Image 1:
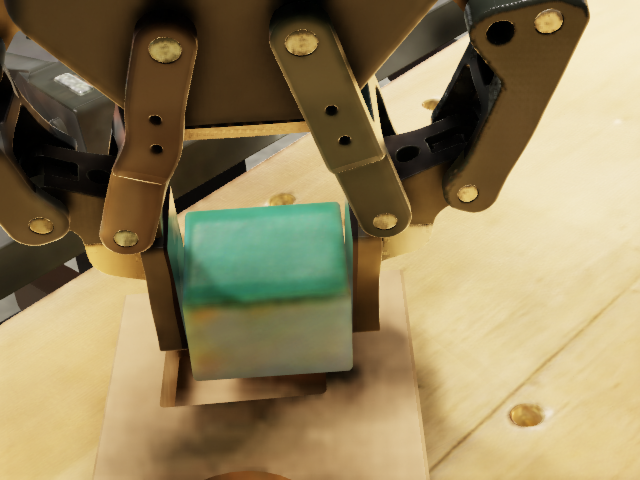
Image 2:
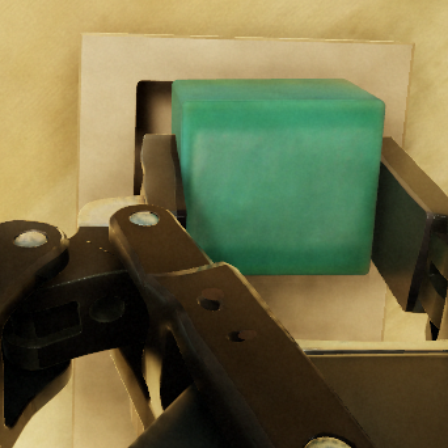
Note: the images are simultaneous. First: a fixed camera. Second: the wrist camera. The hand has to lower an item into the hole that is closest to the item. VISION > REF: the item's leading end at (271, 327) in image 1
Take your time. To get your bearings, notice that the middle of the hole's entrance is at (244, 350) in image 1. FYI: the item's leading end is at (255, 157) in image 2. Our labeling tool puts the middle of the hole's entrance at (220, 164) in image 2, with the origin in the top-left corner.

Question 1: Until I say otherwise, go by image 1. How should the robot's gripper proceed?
Swing the item's rear end 3° left and 5° away from the camera, pivoting on its leading end. Shift the item 7.7 mm left and 2.0 mm toward the camera. Then guide it straight in.
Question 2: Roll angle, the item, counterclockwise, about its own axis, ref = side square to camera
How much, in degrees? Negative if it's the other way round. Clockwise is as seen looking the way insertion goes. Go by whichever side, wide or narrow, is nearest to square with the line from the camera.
-2
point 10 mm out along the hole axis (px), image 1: (239, 320)
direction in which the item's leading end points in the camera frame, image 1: [0.04, 0.78, 0.63]
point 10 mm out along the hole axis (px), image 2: (224, 172)
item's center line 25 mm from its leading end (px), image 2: (279, 189)
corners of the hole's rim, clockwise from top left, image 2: (136, 79), (314, 85), (301, 246), (131, 239)
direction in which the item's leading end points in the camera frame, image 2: [-0.01, -0.28, 0.96]
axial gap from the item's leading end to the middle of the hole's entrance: 4.6 mm
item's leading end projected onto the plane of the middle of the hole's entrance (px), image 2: (252, 153)
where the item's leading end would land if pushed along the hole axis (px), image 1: (273, 341)
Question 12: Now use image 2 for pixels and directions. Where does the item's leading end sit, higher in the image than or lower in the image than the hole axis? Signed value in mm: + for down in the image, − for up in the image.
-2.7
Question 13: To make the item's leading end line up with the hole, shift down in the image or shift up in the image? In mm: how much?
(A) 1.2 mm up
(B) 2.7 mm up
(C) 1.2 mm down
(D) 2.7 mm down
D
